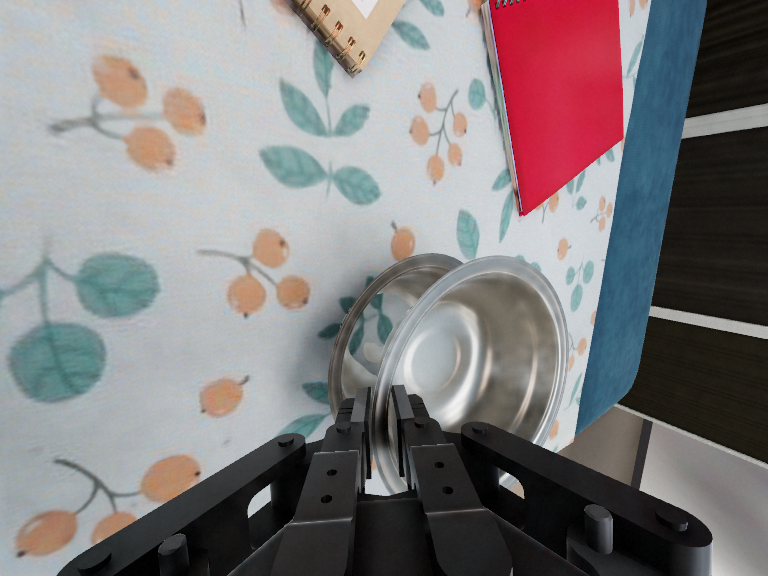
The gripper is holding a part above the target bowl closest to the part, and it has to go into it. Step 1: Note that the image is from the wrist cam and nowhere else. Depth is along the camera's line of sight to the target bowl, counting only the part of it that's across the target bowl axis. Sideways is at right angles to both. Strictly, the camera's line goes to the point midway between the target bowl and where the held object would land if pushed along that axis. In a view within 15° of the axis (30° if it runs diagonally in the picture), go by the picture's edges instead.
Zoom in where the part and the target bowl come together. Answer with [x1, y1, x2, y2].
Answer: [190, 180, 520, 510]
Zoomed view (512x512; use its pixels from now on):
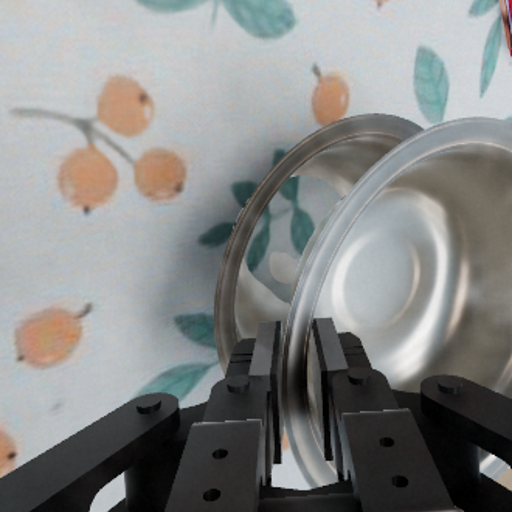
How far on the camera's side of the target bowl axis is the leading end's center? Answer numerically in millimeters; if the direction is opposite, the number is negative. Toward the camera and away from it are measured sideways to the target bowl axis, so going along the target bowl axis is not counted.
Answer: -0.4
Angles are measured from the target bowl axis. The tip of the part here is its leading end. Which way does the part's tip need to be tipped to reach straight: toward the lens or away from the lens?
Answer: Toward the lens, by 6°.
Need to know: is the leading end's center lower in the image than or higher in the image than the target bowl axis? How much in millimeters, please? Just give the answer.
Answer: Higher, 0.9 mm
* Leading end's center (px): [377, 281]
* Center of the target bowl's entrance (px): [362, 276]
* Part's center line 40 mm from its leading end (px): [454, 320]
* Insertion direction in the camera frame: [-0.57, -0.18, 0.80]
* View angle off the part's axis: 43°
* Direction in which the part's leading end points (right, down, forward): [-0.50, -0.12, 0.86]
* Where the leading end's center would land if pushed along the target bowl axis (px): [364, 274]
